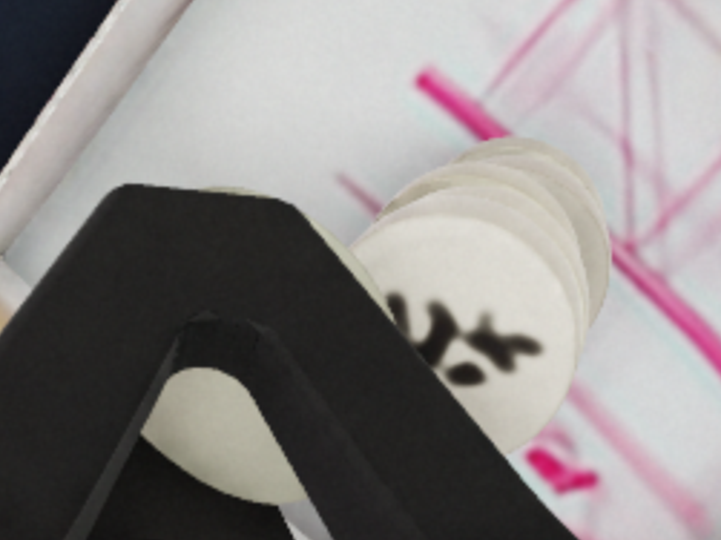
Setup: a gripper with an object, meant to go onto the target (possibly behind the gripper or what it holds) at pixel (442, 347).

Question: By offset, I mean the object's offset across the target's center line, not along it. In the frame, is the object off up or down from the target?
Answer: up

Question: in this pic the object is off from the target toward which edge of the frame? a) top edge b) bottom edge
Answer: a

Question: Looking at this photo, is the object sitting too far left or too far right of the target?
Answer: It's sitting too far left.

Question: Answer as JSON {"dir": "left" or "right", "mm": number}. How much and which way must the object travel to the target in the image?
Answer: {"dir": "right", "mm": 13}

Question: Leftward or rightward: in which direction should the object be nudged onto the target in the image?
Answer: Rightward

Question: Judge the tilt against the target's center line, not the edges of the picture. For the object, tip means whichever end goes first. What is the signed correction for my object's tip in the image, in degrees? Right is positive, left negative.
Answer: -17°

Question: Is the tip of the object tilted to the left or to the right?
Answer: The tip is tilted to the right.

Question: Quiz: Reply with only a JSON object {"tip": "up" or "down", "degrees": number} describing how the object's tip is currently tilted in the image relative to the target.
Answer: {"tip": "up", "degrees": 20}

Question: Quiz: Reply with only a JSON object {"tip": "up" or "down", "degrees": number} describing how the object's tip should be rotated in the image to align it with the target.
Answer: {"tip": "down", "degrees": 20}

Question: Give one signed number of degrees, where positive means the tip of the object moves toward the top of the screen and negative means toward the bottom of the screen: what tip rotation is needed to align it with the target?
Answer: -20
